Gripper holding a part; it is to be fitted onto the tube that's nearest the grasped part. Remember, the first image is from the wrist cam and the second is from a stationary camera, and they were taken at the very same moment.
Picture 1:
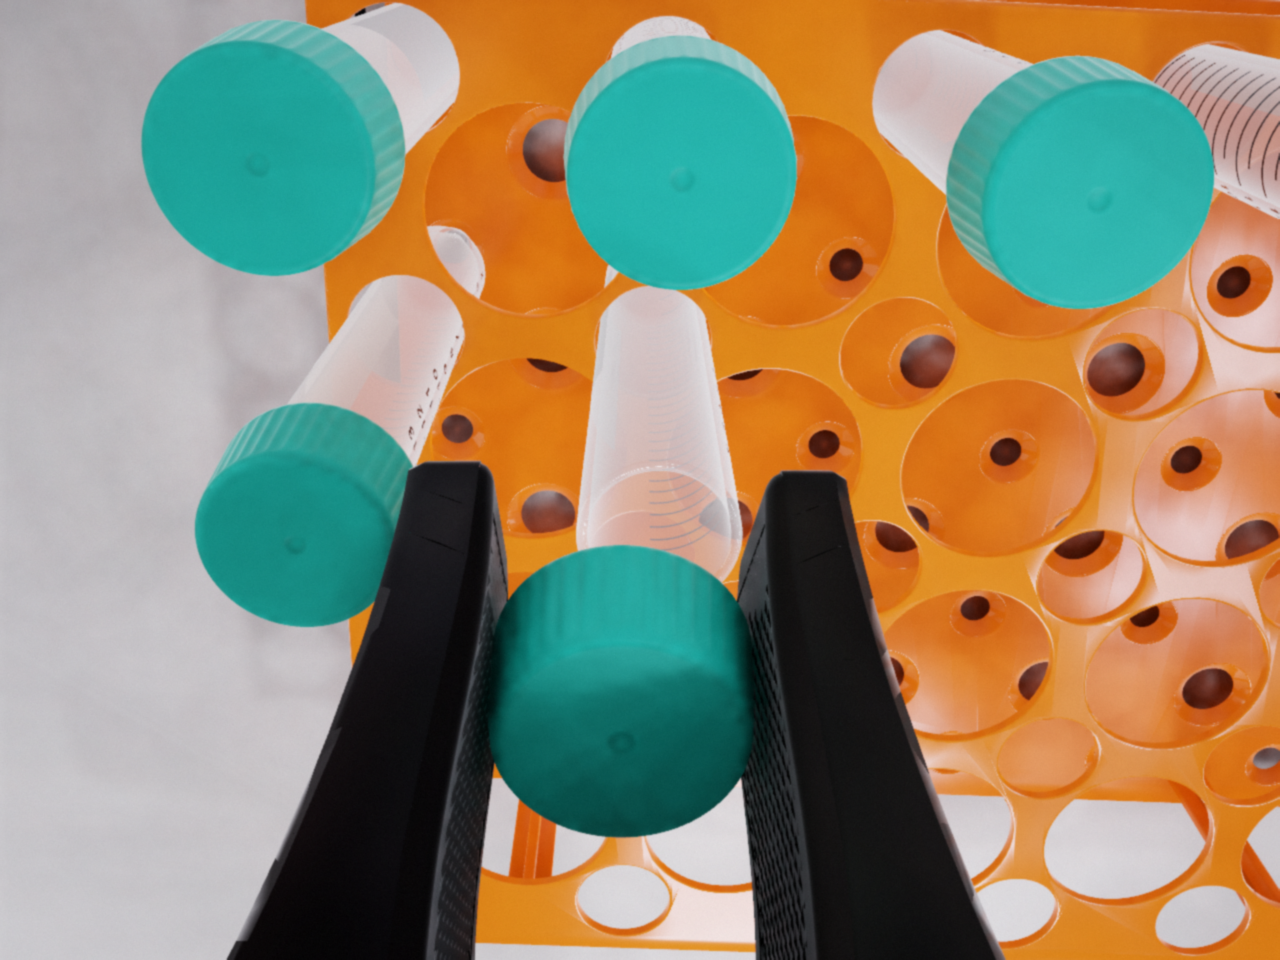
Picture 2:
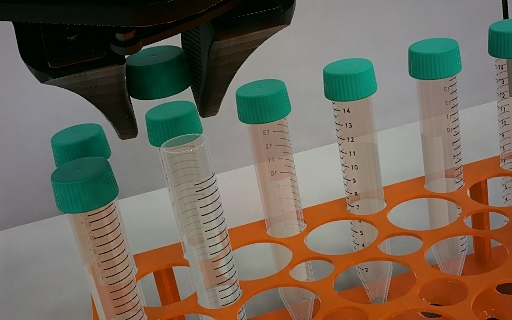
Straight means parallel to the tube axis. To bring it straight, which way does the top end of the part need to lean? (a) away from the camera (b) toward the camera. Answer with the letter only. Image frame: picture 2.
a
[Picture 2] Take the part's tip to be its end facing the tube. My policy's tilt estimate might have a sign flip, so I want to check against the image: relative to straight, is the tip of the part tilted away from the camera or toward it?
The tip is tilted away from the camera.
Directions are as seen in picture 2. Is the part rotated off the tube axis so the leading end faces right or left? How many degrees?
Left, 1°
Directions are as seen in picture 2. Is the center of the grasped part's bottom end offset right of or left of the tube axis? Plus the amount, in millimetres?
Left, 3.4 mm
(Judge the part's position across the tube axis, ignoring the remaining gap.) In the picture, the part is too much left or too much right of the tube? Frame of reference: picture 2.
Too much left
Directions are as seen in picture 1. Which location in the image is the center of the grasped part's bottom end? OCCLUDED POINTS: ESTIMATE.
(622,652)
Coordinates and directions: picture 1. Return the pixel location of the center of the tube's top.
(659,536)
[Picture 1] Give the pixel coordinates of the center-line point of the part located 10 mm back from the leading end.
(621,733)
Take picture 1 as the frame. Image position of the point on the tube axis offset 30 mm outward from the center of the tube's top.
(664,722)
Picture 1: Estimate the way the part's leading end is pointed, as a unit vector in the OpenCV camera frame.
[0.00, -0.48, 0.88]
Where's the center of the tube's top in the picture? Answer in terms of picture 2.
(184,143)
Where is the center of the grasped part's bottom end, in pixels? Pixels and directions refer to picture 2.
(160,87)
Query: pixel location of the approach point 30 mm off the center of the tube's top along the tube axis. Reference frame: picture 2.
(164,59)
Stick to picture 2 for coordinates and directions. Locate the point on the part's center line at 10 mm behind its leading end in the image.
(154,58)
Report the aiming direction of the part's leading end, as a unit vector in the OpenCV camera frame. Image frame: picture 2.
[0.15, 0.88, 0.45]
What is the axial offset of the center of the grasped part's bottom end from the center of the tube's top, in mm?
21.1 mm
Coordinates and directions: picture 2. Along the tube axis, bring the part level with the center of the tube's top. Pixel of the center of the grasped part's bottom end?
(174,145)
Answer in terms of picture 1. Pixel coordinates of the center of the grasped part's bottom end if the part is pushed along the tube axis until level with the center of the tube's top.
(625,532)
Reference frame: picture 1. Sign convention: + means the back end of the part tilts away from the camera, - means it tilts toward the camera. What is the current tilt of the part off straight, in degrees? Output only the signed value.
+3
